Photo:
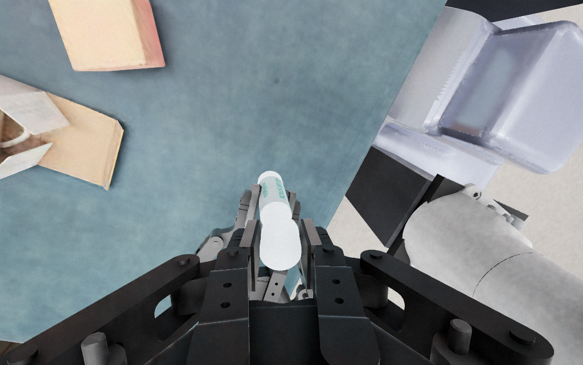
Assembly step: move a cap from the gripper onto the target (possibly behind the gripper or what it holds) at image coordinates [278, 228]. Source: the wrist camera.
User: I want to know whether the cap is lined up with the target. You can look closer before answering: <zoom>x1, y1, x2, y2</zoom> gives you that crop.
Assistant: <zoom>240, 180, 340, 280</zoom>
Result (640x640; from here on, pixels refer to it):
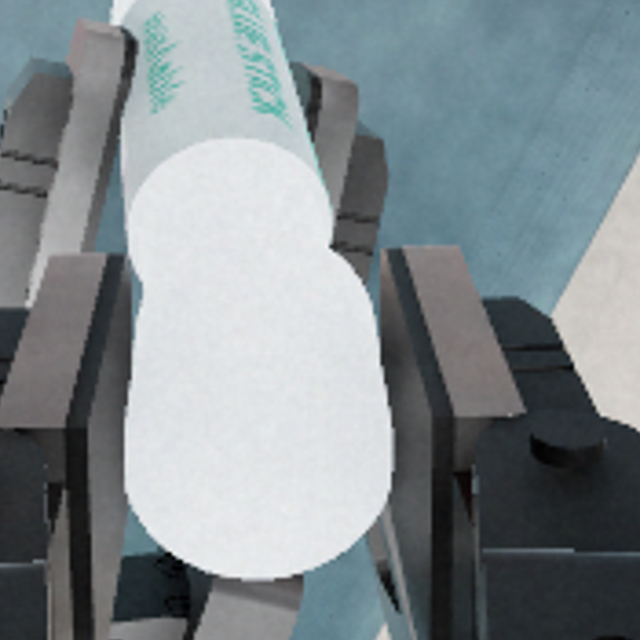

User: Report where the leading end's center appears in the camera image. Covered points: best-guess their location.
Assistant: [256, 335]

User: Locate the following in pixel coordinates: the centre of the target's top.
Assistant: [244, 310]

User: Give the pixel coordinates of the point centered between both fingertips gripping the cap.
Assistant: [257, 383]

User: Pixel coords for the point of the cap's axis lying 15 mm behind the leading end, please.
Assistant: [257, 412]

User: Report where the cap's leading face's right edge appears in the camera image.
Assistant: [373, 316]

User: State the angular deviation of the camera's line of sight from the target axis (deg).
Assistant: 32

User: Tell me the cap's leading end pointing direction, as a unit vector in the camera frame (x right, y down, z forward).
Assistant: [-0.05, -0.28, 0.96]

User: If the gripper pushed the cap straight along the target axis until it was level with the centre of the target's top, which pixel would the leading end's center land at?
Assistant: [248, 294]

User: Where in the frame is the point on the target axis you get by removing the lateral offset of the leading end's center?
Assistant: [252, 351]

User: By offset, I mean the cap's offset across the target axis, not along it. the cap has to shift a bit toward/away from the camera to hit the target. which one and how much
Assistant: away, 1.7 mm

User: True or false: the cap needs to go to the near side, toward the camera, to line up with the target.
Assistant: False

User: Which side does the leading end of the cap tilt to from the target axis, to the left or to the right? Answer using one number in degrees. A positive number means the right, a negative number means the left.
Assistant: 4

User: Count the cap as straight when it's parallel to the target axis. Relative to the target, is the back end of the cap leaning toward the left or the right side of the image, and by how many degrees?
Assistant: Toward the left side, 4 degrees

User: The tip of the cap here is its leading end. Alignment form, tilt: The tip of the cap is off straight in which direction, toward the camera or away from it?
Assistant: The tip is off straight by 6° away from the camera.

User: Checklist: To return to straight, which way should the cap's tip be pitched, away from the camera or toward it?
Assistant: The tip should be pitched 6° toward the camera.

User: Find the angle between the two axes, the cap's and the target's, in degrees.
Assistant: 8
